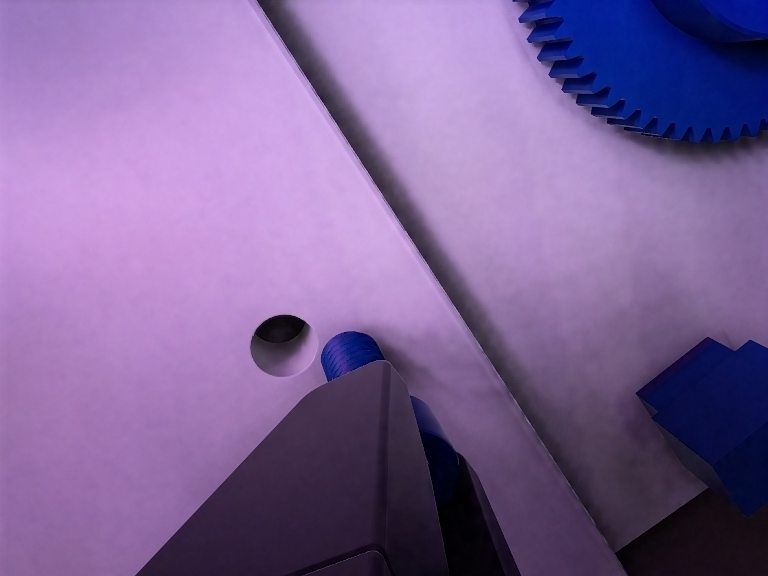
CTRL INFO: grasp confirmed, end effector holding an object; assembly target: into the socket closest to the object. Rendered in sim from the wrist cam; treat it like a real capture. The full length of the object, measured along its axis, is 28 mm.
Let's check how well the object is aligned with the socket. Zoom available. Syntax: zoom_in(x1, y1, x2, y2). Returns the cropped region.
zoom_in(210, 180, 490, 460)
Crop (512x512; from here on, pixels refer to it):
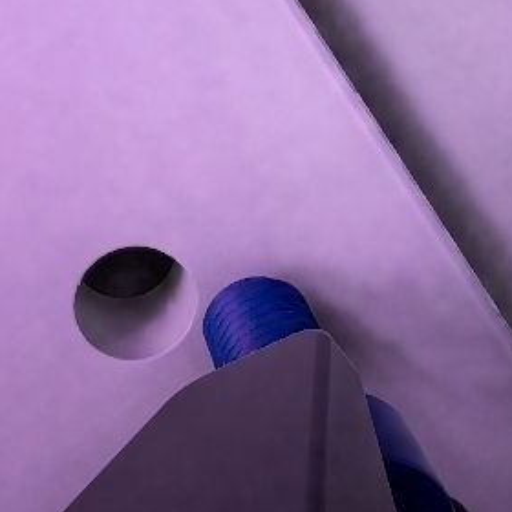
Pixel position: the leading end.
(255, 321)
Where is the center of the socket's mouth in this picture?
(135, 304)
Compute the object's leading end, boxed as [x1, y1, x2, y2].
[202, 272, 308, 368]
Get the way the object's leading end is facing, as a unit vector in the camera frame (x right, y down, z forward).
[-0.25, -0.38, 0.89]
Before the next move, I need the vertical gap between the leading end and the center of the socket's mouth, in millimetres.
2 mm
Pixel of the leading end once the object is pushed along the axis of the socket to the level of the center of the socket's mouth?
(251, 310)
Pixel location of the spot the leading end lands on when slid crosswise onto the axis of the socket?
(138, 315)
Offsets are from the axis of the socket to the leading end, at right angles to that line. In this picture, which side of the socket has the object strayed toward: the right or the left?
It has strayed toward the right.
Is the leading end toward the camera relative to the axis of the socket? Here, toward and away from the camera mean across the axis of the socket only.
No
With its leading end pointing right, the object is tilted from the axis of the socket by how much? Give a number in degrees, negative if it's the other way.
-1
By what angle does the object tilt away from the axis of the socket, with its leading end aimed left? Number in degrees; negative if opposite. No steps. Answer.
1
